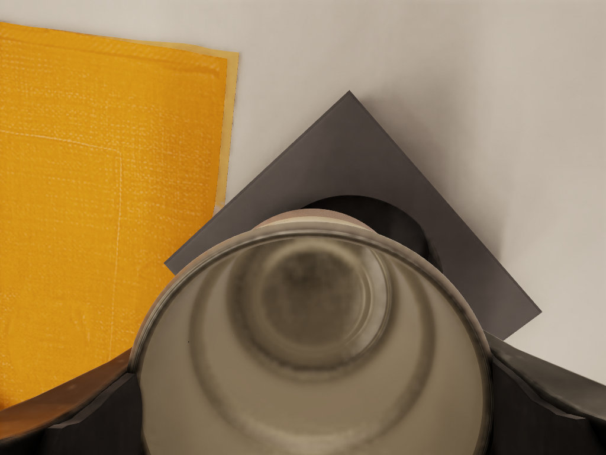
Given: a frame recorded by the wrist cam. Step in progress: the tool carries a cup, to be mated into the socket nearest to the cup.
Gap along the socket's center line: 5 mm
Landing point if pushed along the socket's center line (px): [313, 293]

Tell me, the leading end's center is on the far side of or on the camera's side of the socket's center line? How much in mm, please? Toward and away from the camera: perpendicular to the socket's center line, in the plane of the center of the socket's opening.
5 mm to the far side

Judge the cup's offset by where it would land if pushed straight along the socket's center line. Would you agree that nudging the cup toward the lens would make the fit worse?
No
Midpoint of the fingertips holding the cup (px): [309, 311]
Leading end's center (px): [312, 297]
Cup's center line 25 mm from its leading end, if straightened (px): [305, 320]

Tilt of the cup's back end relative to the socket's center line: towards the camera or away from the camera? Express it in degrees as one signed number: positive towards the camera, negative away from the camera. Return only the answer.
+3

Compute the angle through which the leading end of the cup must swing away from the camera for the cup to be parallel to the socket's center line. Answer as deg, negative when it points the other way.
-3

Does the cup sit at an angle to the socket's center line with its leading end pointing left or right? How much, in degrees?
4° left

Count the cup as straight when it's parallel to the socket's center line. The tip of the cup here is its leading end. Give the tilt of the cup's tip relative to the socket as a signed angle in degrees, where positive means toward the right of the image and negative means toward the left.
-4°
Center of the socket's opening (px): [349, 287]
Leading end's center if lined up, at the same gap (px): [349, 291]
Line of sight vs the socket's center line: 17°
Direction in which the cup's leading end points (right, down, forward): [0.02, -0.14, 0.99]
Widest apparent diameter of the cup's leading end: 163 px
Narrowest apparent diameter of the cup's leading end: 157 px
